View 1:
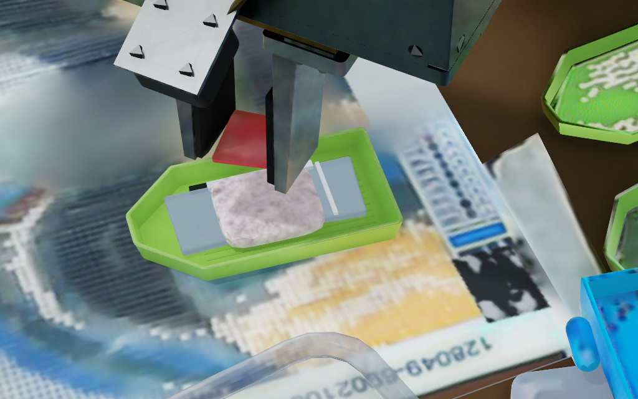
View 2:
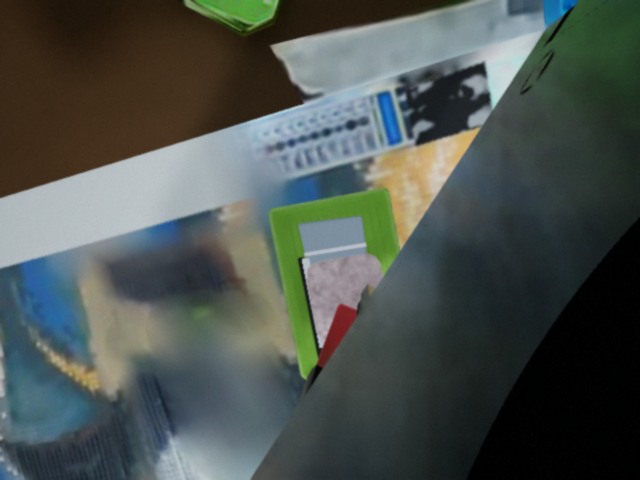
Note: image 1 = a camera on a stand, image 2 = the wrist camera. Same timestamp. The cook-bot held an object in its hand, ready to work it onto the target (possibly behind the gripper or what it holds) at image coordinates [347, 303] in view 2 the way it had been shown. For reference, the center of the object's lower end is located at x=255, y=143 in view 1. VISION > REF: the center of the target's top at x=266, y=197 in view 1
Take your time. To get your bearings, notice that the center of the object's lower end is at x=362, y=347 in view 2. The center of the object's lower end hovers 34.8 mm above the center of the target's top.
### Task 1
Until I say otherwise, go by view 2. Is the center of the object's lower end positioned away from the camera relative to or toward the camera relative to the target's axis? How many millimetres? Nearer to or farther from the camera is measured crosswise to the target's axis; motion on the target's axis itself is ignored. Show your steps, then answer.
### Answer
View 2: leading end at x=362, y=347, target at x=347, y=303
View 1: leading end at x=255, y=143, target at x=266, y=197
Let g be the gap along the axis, d the offset away from view 2's camera, and s the offset to the right in view 2
s ≈ 7.7 mm
In view 2 it looks 12.5 mm out along the axis: 0.32 g + 0.94 d - 0.06 s = 12.5
In view 1 it looks 18.0 mm out along the axis: 0.67 g + 0.1 d - 0.73 s = 18.0
Solving: g = 35.0 mm, d = 1.9 mm
So: 1.9 mm away
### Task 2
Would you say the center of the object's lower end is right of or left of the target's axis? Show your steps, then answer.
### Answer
Leading end at x=362, y=347, target at x=347, y=303
Gap along the axis ≈ 34.8 mm
Pushed straight on, it lands at x=366, y=311
Its miss has a component of 19.6 px right
Scale that way ≈ 2.54 px/mm
Offset = 19.6 / 2.54 = 7.7 mm
So: right
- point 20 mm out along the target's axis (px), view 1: x=264, y=157
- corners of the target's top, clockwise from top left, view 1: x=211, y=178, x=301, y=159, x=323, y=216, x=230, y=237
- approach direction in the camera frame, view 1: [0.02, 0.67, 0.74]
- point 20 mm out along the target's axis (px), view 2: x=343, y=321
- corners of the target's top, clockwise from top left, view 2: x=305, y=269, x=376, y=258, x=390, y=337, x=321, y=346
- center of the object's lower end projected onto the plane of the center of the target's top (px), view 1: x=259, y=214
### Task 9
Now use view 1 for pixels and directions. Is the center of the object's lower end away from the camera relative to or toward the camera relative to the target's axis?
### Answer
toward
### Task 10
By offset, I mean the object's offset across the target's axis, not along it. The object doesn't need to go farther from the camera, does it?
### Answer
Yes, it does.
